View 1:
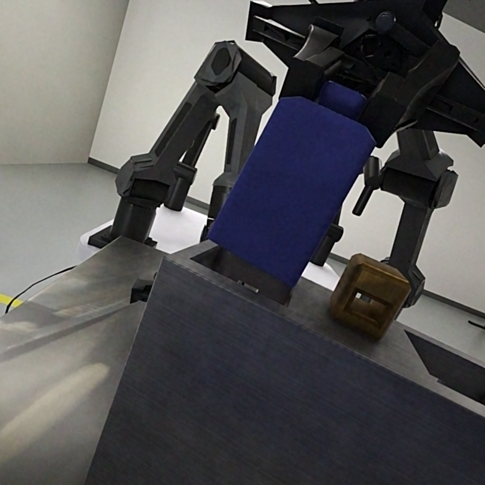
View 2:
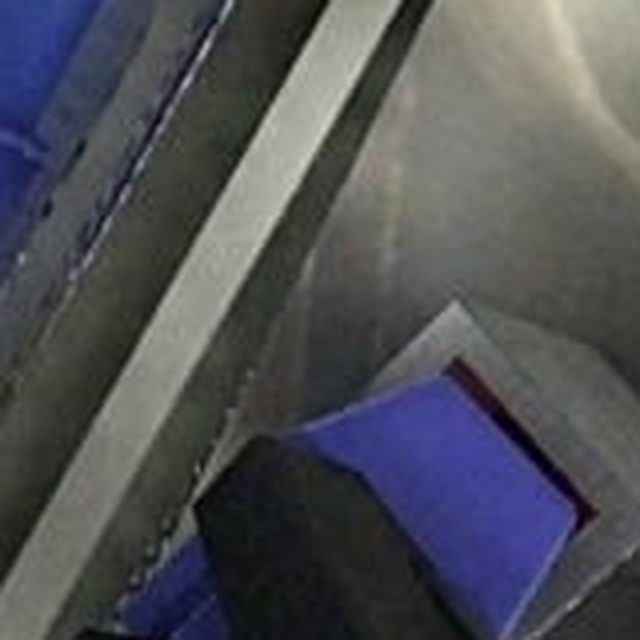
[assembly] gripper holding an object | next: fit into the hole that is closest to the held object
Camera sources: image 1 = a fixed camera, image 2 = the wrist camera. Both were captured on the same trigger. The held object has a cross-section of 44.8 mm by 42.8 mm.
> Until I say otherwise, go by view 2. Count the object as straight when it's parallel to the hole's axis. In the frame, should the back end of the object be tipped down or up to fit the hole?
up
